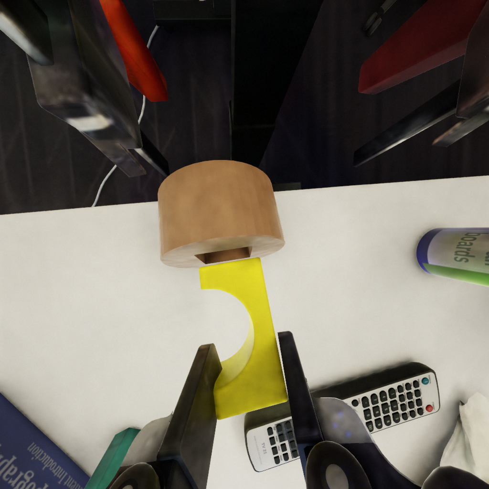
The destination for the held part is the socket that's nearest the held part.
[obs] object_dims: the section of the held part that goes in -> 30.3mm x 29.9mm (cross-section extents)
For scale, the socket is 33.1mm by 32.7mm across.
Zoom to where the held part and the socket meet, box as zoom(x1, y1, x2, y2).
zoom(80, 240, 310, 470)
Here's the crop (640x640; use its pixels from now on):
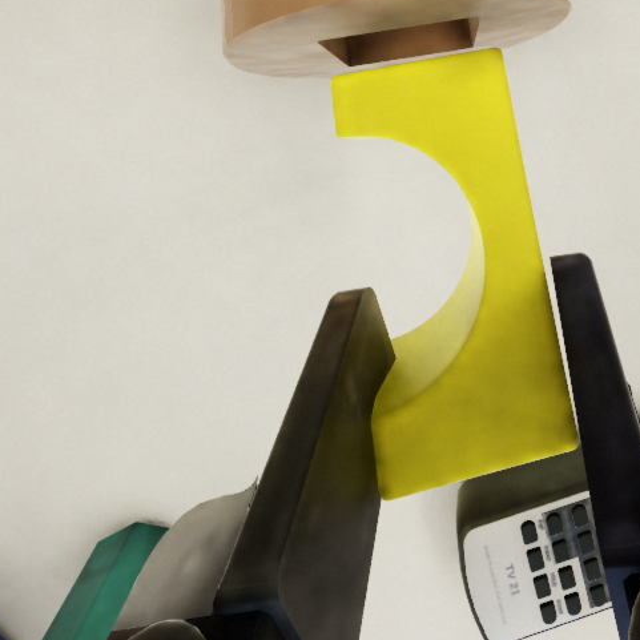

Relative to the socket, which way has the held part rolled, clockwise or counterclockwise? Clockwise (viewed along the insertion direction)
Clockwise

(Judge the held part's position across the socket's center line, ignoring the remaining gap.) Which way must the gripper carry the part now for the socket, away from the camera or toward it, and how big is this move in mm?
Away from the camera, 12.6 mm.

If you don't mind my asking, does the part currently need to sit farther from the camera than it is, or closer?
farther

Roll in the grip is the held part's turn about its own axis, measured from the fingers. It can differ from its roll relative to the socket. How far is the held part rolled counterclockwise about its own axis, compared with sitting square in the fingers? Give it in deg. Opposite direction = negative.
-13

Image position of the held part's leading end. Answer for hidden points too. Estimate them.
(417, 71)

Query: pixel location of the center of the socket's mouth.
(406, 44)

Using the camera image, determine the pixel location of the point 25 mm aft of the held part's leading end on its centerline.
(439, 203)

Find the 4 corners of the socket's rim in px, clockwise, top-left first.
(315, 41), (482, 15), (473, 47), (349, 67)

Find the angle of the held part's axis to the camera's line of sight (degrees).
82

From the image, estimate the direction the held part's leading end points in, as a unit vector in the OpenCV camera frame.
[-0.18, -0.95, 0.24]

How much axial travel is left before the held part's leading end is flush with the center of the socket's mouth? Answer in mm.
8.4 mm

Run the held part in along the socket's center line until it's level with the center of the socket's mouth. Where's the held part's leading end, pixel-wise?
(412, 31)
